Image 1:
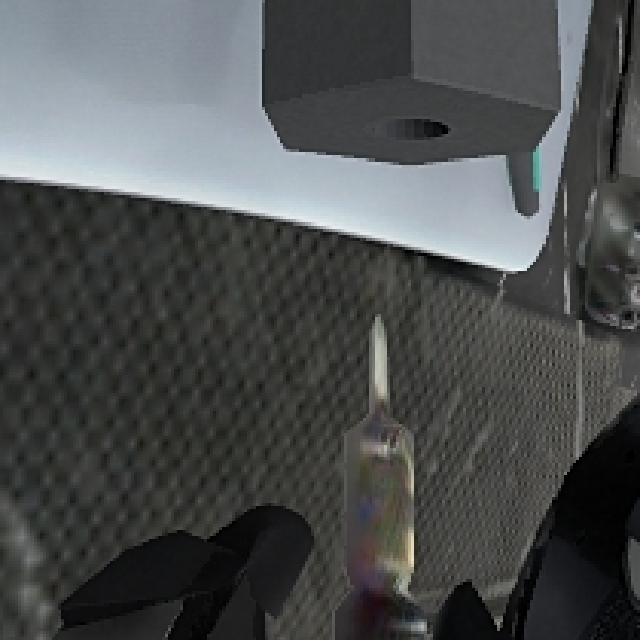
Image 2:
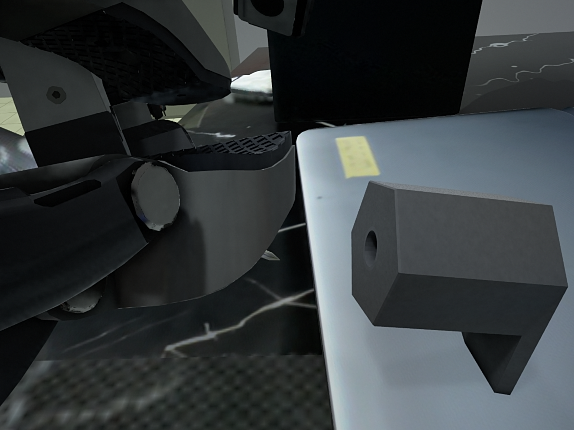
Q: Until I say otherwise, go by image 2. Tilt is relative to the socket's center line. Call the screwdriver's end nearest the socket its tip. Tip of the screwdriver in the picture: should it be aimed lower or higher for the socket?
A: higher
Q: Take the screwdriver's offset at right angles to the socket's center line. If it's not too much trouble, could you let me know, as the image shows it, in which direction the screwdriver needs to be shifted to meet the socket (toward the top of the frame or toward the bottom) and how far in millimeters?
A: Toward the top of the frame, 5.8 mm
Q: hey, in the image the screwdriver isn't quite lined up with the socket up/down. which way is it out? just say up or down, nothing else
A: down
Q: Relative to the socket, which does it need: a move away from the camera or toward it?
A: toward
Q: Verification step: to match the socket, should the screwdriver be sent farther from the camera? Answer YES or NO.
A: NO
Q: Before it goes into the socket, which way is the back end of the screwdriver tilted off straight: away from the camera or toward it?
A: The back end is tilted 3° away from the camera.
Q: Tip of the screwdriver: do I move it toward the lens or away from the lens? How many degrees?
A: Away from the lens, 3°
